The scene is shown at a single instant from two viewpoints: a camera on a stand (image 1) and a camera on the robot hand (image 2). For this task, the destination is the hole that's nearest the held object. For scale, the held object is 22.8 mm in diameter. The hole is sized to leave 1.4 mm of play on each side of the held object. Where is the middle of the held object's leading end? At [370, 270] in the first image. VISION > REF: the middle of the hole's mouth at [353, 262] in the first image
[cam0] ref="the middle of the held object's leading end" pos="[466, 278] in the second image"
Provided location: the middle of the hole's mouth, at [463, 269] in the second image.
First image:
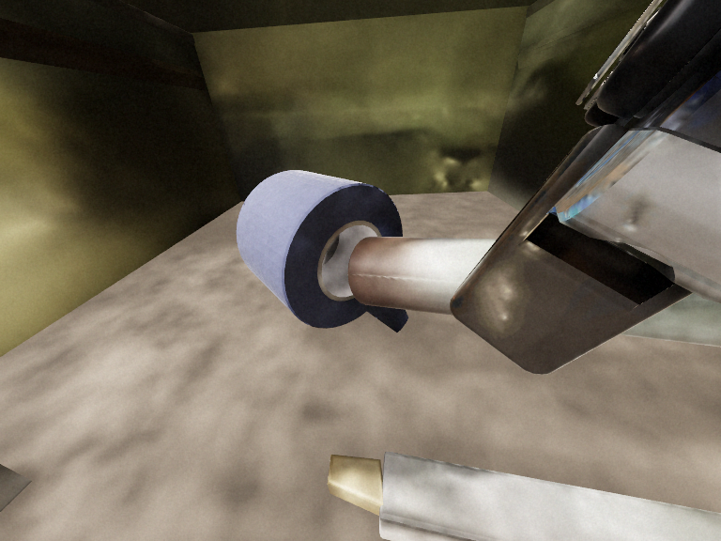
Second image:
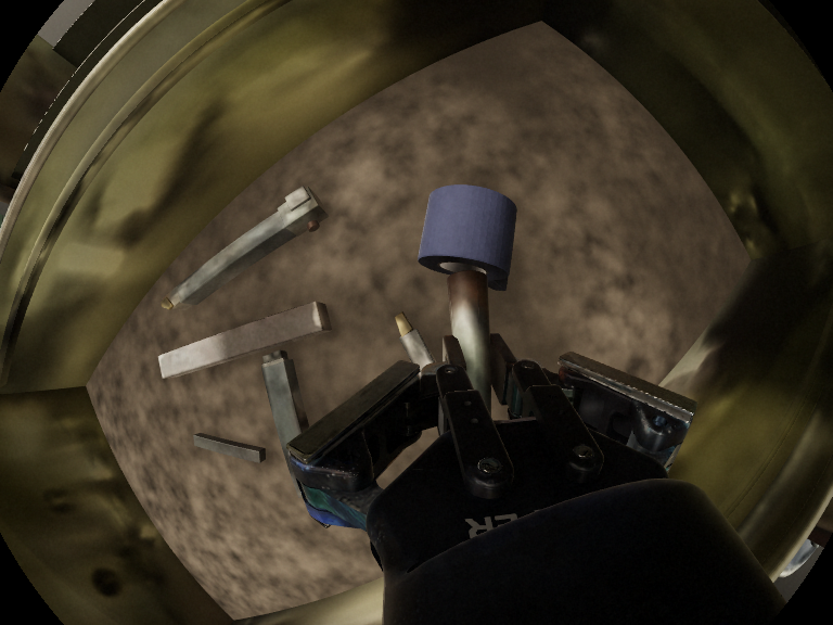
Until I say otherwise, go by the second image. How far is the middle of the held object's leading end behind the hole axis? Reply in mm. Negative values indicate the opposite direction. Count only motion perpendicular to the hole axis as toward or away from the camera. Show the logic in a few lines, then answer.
The second image: leading end at [466, 278], hole at [463, 269]
The first image: leading end at [370, 270], hole at [353, 262]
Let g be the gap along the axis, d the offset away from the second image's camera, and s the offset to the right in the second image
s ≈ 2.9 mm
In the second image it looks 5.0 mm out along the axis: 0.98 g + 0.21 d = 5.0
In the first image it looks -0.2 mm across the axis (down is positive): 0.7 d - 0.71 s = -0.2
Solving: g = 4.5 mm, d = 2.7 mm
Final answer: 2.7
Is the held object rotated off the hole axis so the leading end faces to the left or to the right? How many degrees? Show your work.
Leading end at [466, 278]
50 mm back along its center line: [473, 370]
If it were straight, that would be at [451, 369]
The difference has a component of 21.0 px to the right
At about 1.91 px/mm, that's 21.0 / 1.91 = 11.0 mm
Its tail end leans asin(11.0 / 50) = 13° that way, so its leading end points to the left
Final answer: Left, 13 degrees
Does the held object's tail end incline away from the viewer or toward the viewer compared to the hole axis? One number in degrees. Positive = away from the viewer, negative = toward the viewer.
-14
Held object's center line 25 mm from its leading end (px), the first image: [443, 276]
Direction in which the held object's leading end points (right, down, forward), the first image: [-0.77, -0.06, 0.64]
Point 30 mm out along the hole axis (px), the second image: [453, 323]
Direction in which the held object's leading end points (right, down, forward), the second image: [-0.02, -0.95, 0.32]
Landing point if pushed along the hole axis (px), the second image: [468, 270]
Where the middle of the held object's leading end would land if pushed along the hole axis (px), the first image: [361, 265]
